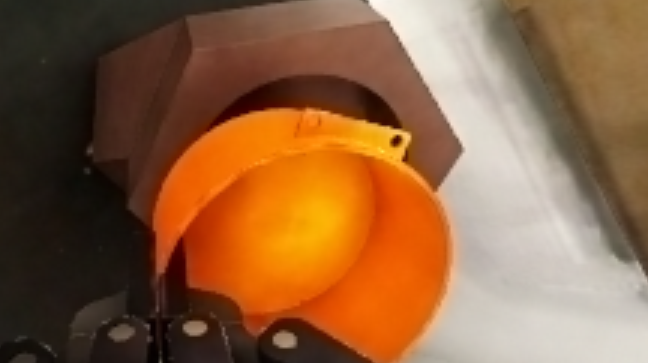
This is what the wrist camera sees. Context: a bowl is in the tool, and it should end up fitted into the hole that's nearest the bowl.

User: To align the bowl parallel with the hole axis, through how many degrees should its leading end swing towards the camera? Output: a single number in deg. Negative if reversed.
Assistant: 6

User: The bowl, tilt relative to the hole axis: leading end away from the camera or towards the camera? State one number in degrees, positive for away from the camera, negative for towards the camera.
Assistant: 6

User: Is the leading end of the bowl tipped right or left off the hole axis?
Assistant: left

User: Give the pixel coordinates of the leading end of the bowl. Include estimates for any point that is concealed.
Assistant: [269, 217]

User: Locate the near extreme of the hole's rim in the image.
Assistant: [265, 83]

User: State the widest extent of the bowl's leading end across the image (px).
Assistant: 224 px

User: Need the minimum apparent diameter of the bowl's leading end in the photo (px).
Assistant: 192 px

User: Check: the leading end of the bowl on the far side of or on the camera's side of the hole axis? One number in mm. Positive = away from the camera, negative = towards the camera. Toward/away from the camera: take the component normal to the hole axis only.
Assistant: -8.9

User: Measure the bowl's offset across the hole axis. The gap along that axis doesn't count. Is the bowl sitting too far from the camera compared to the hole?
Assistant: No

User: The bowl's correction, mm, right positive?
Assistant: 15.7 mm

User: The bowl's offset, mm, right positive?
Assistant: -15.7 mm

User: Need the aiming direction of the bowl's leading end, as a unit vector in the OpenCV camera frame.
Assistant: [-0.21, -0.35, 0.91]

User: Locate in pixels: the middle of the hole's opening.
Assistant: [300, 178]

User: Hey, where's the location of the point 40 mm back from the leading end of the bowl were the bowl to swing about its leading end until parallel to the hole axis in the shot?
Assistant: [297, 302]

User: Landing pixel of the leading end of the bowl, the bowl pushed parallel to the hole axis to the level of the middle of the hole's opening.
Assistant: [255, 175]

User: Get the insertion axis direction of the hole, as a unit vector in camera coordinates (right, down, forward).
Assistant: [-0.15, -0.48, 0.86]

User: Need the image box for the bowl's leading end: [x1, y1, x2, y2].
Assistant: [157, 110, 373, 311]

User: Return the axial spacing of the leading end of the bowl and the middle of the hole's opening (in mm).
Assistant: 26.6 mm

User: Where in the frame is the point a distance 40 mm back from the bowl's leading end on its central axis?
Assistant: [306, 285]

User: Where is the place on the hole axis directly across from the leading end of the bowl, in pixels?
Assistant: [319, 219]
